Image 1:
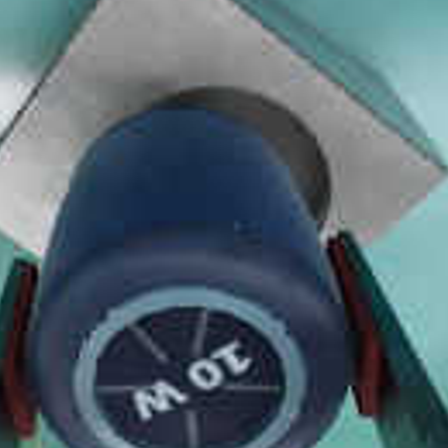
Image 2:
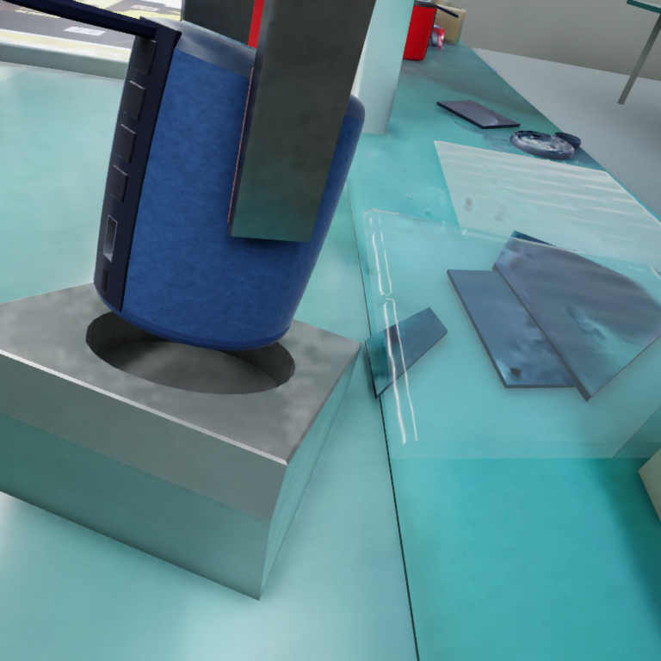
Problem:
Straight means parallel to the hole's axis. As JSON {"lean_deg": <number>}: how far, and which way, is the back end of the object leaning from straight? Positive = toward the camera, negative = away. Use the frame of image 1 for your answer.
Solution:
{"lean_deg": 2}

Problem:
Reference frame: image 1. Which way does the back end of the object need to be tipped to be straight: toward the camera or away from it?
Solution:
The back end needs to be tipped away from the camera.

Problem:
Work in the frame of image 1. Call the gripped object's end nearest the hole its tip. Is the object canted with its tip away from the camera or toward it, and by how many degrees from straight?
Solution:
Tip away from the camera, 2°

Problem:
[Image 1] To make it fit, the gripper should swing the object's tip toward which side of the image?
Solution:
Right

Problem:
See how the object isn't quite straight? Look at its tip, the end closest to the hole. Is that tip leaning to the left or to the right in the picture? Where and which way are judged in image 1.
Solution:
Left

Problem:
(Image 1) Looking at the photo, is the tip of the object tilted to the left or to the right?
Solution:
To the left.

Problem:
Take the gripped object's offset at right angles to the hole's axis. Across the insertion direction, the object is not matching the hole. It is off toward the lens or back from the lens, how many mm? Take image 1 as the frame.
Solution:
Back from the lens, 2 mm.

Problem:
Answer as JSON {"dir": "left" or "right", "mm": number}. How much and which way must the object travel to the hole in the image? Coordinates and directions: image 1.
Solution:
{"dir": "right", "mm": 11}
